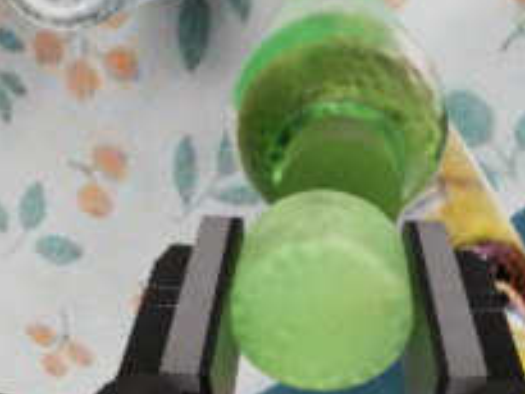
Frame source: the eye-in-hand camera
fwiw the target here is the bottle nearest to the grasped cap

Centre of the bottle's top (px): x=340, y=198
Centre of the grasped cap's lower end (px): x=323, y=265
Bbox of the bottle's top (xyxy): [277, 139, 402, 252]
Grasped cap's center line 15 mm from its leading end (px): x=320, y=312
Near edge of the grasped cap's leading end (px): x=322, y=189
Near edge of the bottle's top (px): x=340, y=138
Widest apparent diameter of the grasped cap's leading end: 165 px
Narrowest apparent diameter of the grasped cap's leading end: 142 px
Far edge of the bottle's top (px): x=339, y=253
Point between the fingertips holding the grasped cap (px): x=321, y=282
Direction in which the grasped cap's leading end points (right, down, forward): [0.00, -0.33, 0.95]
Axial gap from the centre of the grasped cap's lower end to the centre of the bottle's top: 2.3 cm
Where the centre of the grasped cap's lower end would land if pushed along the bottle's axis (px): x=324, y=209

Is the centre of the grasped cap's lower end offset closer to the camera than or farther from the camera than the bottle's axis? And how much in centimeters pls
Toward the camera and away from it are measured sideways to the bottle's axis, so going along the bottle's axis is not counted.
Farther, 0.3 cm

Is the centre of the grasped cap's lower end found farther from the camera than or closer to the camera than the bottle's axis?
Farther

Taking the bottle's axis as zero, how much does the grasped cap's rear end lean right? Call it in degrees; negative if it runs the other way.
-1
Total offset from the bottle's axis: 0.4 cm
